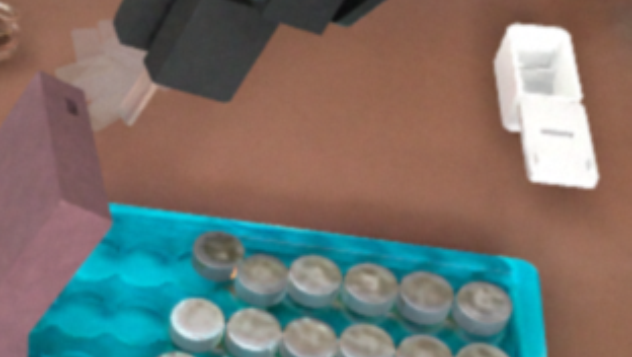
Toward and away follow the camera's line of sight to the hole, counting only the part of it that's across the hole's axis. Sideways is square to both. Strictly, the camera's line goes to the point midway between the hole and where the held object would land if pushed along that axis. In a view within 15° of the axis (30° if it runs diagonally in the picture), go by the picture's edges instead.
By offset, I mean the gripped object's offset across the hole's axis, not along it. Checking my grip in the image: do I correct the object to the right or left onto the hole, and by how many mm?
Left, 8.9 mm
